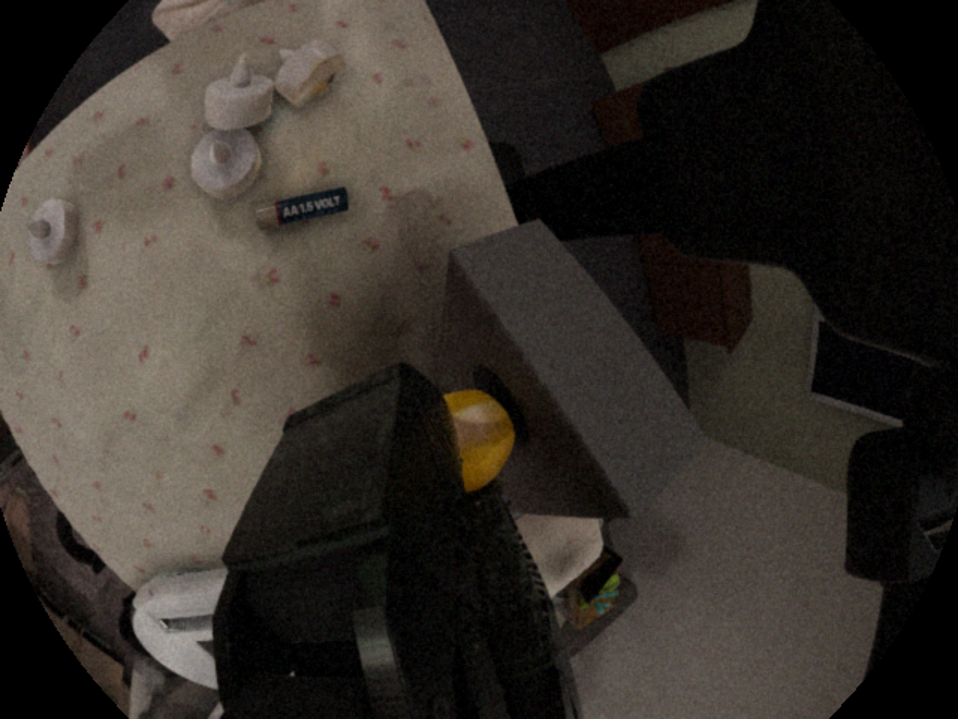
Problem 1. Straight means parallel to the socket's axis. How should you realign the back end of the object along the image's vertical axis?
Tilt it up
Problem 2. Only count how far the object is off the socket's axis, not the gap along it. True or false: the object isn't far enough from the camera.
True
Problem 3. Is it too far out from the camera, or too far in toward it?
Too far in toward the camera, 10.0 mm.
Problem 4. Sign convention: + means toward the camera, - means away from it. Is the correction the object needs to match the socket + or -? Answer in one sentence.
The correction is -.
